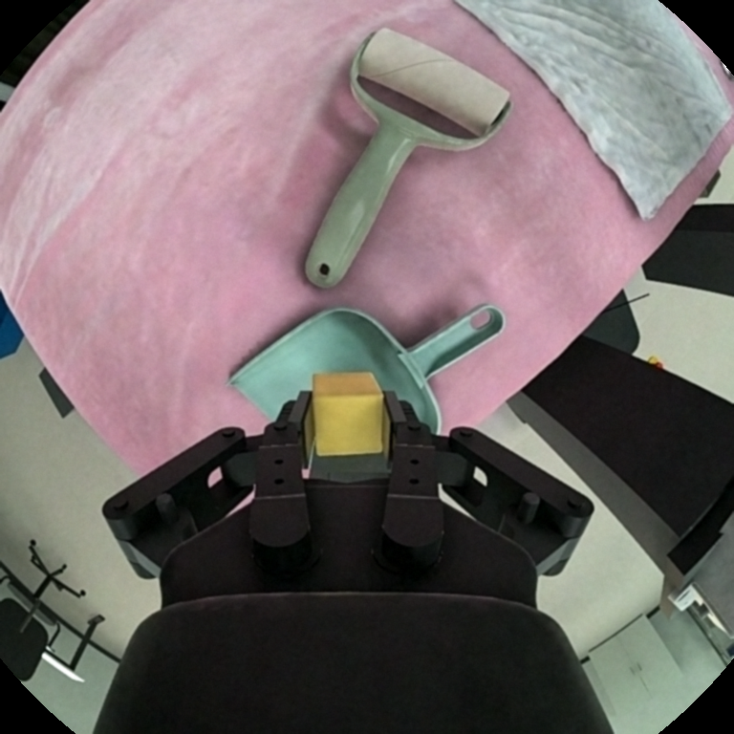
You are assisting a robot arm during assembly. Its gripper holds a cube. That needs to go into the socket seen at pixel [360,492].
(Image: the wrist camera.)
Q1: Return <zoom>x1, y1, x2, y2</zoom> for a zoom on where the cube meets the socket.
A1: <zoom>260, 340, 460, 540</zoom>
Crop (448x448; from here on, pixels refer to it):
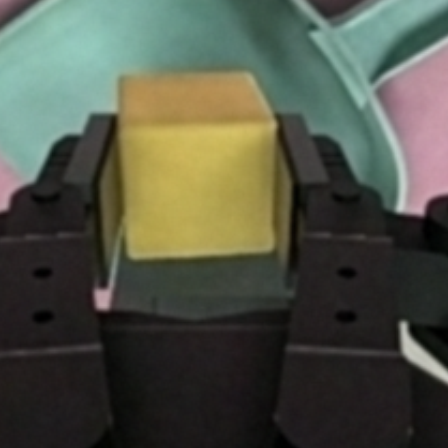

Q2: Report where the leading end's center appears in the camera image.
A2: (194, 221)

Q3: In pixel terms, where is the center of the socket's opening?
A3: (226, 341)

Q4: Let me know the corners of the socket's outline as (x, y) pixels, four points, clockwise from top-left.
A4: (152, 295), (294, 294), (314, 393), (144, 396)

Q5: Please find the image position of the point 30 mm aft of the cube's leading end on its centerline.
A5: (193, 101)

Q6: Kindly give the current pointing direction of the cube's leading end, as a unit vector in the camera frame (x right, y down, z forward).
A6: [-0.02, 0.95, 0.30]

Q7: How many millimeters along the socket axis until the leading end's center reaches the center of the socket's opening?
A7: 19.2 mm

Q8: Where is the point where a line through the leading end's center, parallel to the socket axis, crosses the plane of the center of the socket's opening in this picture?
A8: (194, 287)

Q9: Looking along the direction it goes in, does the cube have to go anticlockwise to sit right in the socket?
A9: No

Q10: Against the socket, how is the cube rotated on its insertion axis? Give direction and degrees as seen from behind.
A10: Anticlockwise 6°

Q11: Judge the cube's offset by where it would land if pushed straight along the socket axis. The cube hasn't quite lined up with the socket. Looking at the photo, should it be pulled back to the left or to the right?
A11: It should be pulled back to the right.

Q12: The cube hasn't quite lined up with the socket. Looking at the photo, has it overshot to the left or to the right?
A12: It has overshot to the left.

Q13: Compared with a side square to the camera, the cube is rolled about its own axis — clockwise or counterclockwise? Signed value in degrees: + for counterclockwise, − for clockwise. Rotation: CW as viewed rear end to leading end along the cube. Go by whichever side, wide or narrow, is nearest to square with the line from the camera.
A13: 5

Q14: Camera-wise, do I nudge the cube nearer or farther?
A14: nearer

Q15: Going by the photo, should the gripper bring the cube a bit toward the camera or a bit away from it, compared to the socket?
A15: A bit toward the camera, 21.0 mm.

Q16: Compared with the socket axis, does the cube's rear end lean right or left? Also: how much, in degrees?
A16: 0 degrees

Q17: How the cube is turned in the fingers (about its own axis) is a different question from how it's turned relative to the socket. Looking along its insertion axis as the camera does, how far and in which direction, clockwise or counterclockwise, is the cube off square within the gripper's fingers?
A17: It's 6° counterclockwise off square in the fingers.

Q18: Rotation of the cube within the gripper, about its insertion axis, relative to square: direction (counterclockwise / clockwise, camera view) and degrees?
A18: counterclockwise, 6°
